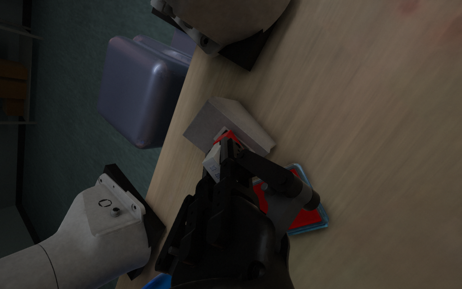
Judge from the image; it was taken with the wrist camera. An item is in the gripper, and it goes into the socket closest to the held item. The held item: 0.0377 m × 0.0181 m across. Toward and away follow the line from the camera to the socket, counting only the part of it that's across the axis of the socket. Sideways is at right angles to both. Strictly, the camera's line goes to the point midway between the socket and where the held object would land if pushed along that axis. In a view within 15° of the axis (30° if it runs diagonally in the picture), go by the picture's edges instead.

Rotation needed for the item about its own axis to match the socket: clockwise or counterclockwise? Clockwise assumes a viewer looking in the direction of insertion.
counterclockwise

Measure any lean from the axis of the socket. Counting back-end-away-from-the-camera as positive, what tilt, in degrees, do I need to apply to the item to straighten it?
8 degrees

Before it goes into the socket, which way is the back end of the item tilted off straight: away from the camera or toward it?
The back end is tilted 8° toward the camera.
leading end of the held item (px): (233, 146)
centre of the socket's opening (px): (234, 145)
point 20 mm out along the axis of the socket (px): (229, 154)
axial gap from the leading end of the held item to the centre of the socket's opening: 5 mm
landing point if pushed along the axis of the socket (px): (234, 144)
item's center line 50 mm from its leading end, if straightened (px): (219, 172)
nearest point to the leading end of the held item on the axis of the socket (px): (232, 147)
